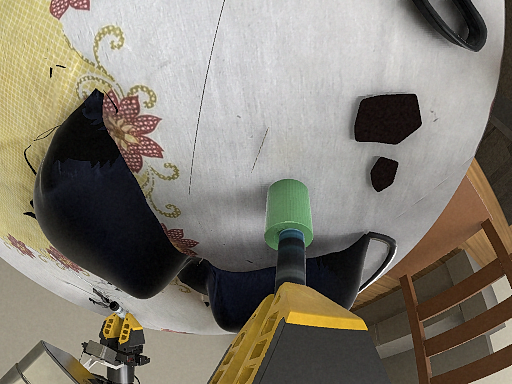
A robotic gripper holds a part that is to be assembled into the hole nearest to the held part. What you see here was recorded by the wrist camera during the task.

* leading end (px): (291, 236)
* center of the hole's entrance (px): (288, 238)
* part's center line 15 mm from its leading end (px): (291, 257)
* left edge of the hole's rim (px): (273, 238)
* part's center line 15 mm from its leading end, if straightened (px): (291, 257)
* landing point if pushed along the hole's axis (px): (291, 233)
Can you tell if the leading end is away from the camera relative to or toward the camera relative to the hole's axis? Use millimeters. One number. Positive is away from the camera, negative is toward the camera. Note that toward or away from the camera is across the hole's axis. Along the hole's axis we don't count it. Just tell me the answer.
-4.9
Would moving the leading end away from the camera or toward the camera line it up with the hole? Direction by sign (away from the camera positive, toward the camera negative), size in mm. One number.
4.9
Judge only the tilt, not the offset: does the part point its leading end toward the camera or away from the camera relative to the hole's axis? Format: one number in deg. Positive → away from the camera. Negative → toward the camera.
-1
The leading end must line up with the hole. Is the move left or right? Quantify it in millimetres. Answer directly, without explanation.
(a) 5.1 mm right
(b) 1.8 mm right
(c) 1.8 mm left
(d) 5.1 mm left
c
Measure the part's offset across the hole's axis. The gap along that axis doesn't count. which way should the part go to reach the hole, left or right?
left
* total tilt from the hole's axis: 1°
